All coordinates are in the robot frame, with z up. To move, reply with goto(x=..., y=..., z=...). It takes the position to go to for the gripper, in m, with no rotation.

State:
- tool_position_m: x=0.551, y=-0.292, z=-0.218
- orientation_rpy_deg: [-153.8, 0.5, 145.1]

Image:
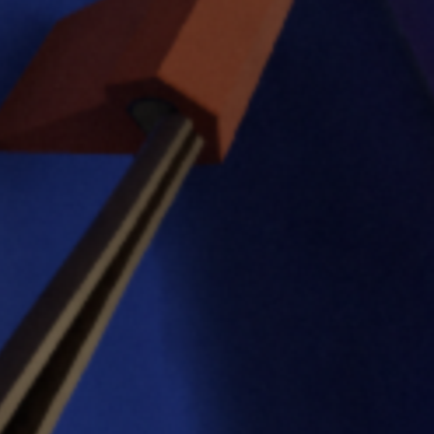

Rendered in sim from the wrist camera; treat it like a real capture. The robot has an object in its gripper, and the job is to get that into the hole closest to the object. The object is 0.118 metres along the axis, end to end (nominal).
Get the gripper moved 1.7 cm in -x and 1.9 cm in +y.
goto(x=0.534, y=-0.273, z=-0.218)

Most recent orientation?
[-153.8, 0.5, 145.1]
